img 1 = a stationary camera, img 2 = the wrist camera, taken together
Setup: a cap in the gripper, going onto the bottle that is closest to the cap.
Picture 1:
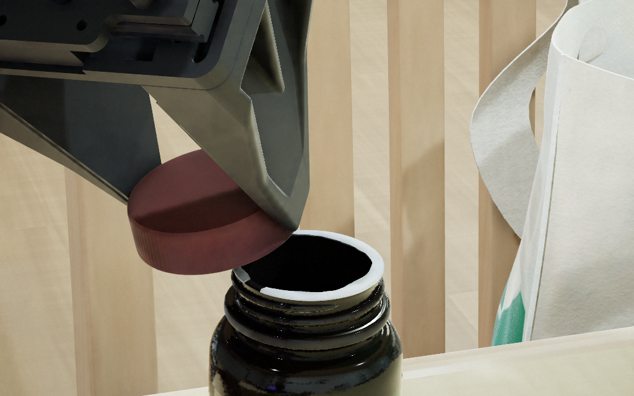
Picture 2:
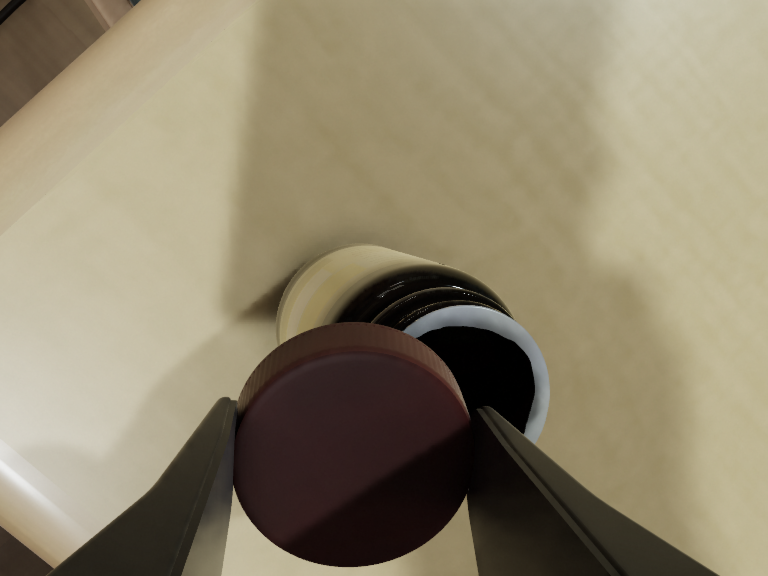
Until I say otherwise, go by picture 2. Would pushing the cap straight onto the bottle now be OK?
Not yet. Tilt the cap's tail end 9.4° right and 10.5° up in the image, pivoting on its leading end. Shift the cap 22.7 mm right and 2.5 mm up in the image. Then slide it straight on.

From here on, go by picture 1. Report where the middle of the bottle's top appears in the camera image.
(308, 262)

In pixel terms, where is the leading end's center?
(218, 227)

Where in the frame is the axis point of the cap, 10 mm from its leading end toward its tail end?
(209, 192)

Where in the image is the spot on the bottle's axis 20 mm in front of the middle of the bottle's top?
(310, 186)

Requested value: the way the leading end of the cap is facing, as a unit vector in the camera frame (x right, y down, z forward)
[0.20, 0.84, 0.50]

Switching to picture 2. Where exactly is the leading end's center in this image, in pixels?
(351, 431)

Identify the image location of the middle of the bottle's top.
(462, 400)

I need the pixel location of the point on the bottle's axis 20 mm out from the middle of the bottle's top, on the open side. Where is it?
(505, 431)

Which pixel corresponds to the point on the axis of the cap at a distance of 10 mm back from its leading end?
(354, 459)

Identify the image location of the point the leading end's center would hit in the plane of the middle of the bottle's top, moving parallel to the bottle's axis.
(344, 422)

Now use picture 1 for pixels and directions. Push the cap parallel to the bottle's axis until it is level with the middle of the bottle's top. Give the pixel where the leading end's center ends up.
(218, 246)

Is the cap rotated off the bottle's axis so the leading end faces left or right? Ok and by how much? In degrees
Right, 13.1°

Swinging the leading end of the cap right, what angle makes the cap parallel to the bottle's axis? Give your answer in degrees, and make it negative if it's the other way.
-13.1
